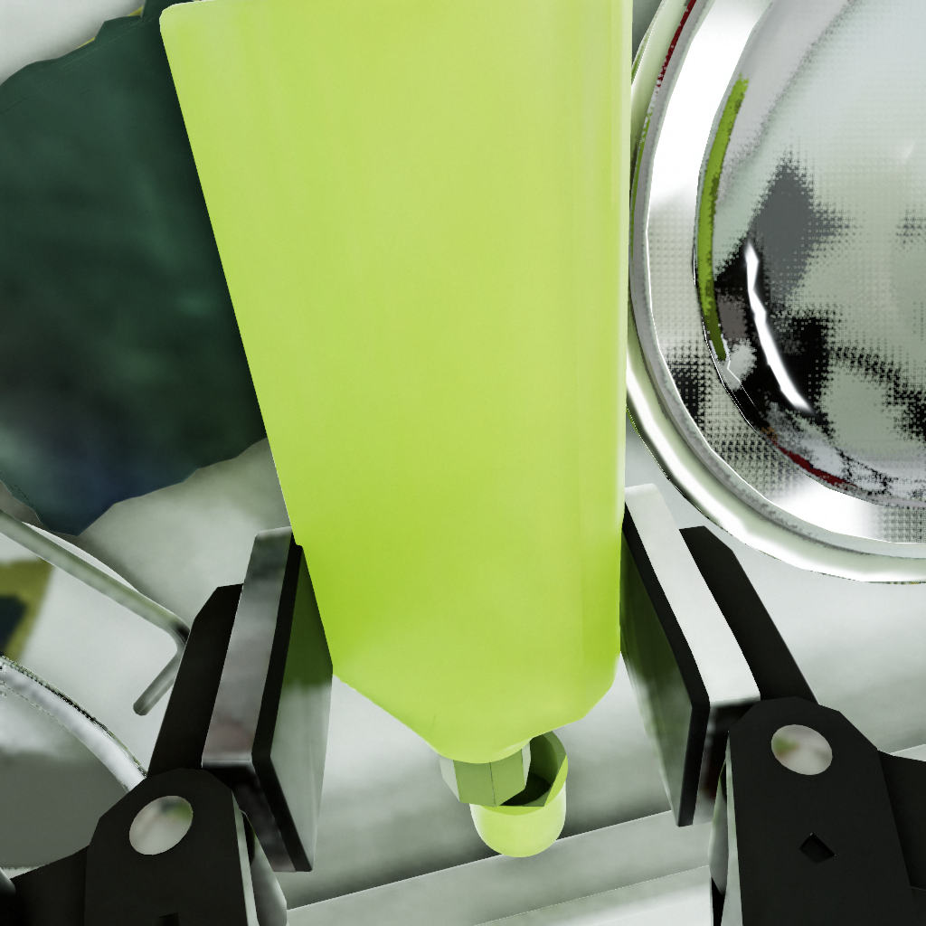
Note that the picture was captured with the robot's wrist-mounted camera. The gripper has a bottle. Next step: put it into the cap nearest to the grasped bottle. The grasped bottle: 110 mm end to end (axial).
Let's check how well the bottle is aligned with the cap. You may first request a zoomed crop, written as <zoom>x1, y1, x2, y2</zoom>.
<zoom>130, 356, 700, 926</zoom>
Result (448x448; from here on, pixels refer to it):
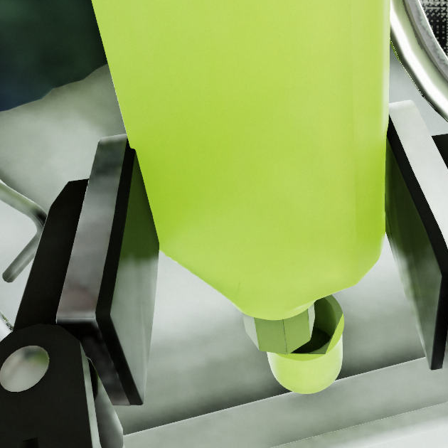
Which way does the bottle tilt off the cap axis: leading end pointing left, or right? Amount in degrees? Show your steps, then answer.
Leading end at (280, 323)
50 mm back along its center line: (256, 130)
If it were straight, that would be at (253, 146)
The difference has a component of 4.9 px right
At about 6.16 px/mm, that's 4.9 / 6.16 = 0.8 mm
Its rear end leans asin(0.8 / 50) = 1° that way, so its leading end points left
Answer: 1° left
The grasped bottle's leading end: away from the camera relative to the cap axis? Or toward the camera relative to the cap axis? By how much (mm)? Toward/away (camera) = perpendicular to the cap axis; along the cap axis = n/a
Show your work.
Leading end at (280, 323), cap at (301, 320)
Gap along the axis ≈ 13.4 mm
Pushed straight in, it lands at (285, 357)
Its miss has a component of 34.8 px toward the camera
Scale that way ≈ 4.11 px/mm
Offset = 34.8 / 4.11 = 8.5 mm
Answer: 8.5 mm toward
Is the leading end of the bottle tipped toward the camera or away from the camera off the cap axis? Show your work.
Leading end at (280, 323)
50 mm back along its center line: (256, 130)
If it were straight, that would be at (253, 146)
The difference has a component of 16.3 px away from the camera
At about 4.11 px/mm, that's 16.3 / 4.11 = 4.0 mm
Its rear end leans asin(4.0 / 50) = 5° that way, so its leading end points toward the camera
Answer: toward
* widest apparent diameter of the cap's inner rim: 70 px
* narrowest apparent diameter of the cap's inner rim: 63 px
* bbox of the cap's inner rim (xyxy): [266, 290, 336, 353]
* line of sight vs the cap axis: 32°
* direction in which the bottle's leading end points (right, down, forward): [0.10, 0.84, 0.53]
